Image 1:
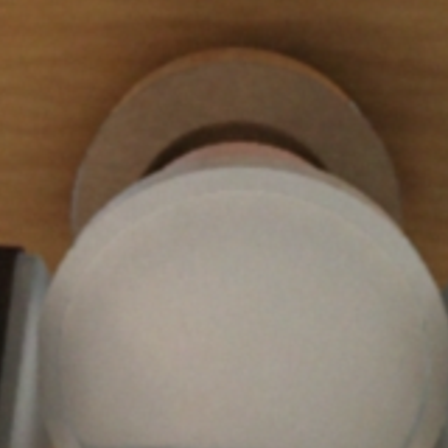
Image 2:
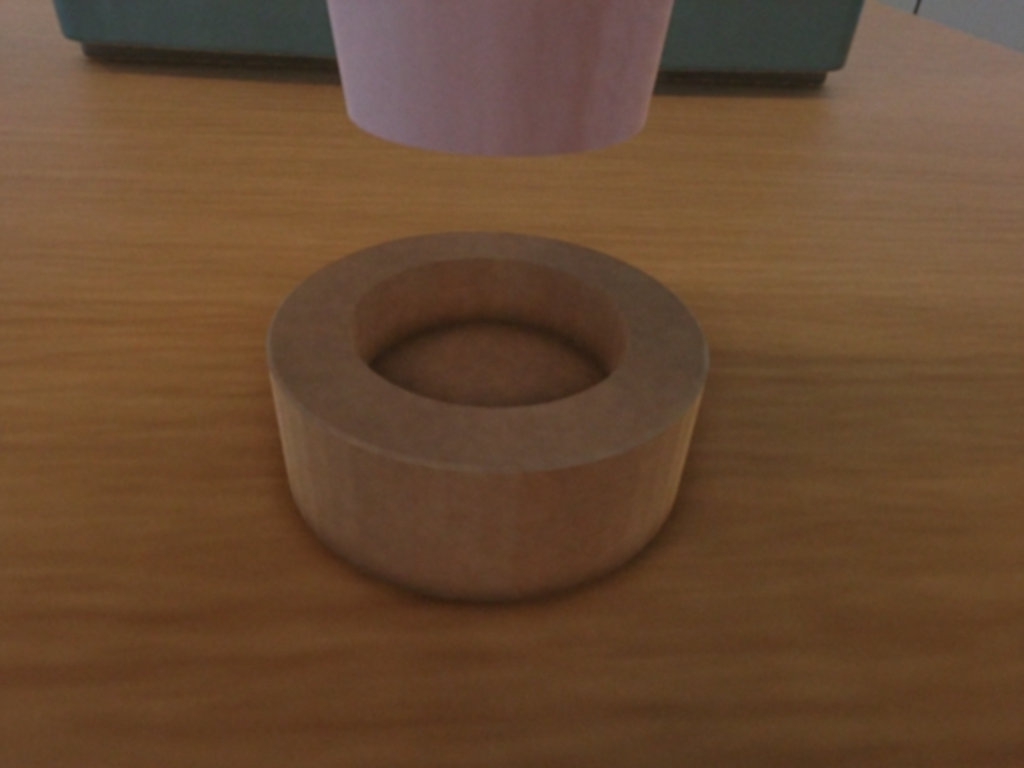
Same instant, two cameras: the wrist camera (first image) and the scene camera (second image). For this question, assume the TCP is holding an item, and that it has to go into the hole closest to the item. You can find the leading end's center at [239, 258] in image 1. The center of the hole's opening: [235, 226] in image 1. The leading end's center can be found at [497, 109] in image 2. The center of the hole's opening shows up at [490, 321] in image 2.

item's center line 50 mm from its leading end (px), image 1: [241, 372]
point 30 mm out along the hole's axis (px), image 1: [237, 271]
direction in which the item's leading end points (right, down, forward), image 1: [0.04, -0.21, 0.98]
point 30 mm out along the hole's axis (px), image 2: [497, 149]
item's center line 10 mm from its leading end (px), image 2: [499, 36]
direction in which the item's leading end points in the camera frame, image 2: [-0.04, 0.82, 0.57]
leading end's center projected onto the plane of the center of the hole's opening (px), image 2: [489, 308]
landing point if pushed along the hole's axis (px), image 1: [236, 207]
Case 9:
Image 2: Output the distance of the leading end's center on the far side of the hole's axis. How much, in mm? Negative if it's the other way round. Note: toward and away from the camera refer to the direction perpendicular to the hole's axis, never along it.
4
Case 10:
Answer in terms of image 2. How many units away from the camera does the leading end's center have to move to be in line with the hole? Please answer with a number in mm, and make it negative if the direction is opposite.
-4
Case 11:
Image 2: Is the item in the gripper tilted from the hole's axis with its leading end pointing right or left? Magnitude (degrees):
right, 1°
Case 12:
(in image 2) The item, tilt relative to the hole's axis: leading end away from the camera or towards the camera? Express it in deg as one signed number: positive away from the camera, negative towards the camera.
-1
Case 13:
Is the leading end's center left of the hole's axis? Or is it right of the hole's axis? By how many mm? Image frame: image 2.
0 mm
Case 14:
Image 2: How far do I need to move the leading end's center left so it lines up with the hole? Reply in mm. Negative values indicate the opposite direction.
0
